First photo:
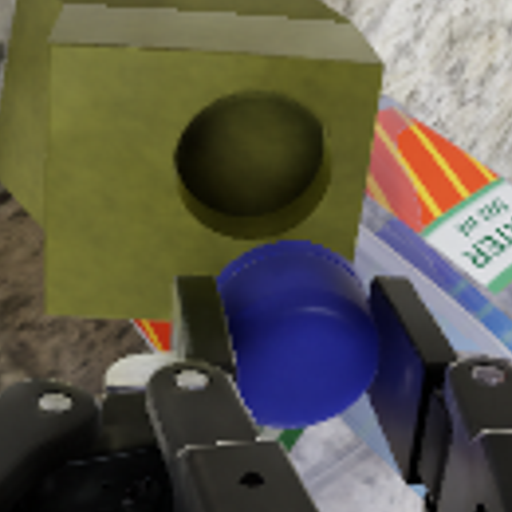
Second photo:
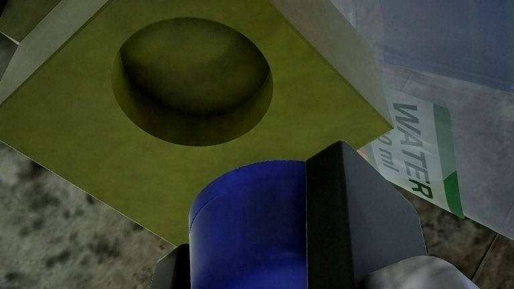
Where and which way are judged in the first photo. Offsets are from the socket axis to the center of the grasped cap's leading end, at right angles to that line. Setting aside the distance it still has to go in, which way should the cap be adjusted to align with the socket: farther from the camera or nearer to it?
Nearer
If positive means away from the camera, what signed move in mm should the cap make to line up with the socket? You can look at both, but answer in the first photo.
-18.3 mm
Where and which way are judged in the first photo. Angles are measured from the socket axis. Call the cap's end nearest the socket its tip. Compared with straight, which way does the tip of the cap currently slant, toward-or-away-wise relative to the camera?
Toward the camera
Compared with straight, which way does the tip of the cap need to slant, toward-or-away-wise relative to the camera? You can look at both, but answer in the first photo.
Away from the camera
